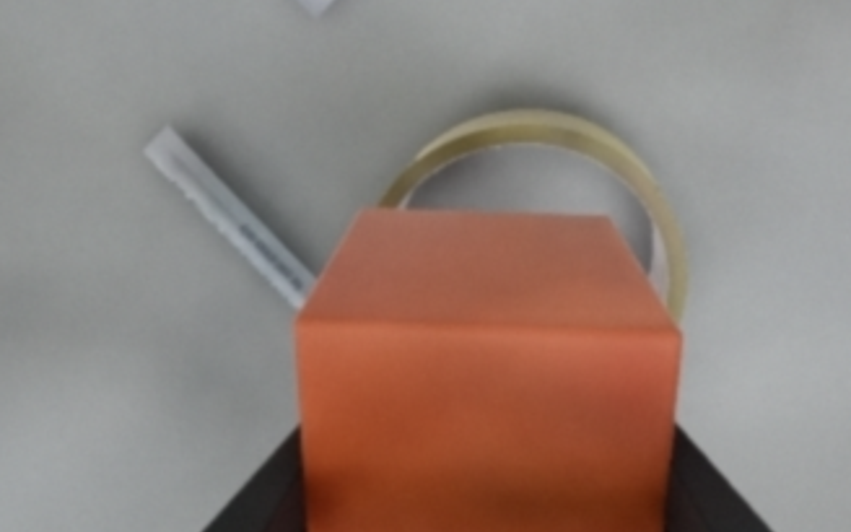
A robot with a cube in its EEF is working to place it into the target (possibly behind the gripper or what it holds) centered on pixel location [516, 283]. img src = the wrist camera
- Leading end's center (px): (481, 332)
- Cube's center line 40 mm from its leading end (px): (478, 456)
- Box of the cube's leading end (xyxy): [354, 206, 614, 446]
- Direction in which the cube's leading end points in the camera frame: [0.02, -0.29, 0.96]
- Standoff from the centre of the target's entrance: 48.9 mm
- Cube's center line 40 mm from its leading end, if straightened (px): (450, 454)
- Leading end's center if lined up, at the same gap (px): (500, 375)

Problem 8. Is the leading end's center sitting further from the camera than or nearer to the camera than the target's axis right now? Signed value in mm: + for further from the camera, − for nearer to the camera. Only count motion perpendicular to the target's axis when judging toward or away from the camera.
-8.4

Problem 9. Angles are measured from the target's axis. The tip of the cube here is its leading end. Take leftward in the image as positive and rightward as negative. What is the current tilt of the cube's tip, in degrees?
6°

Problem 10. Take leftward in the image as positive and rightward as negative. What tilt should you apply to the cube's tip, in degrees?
-6°
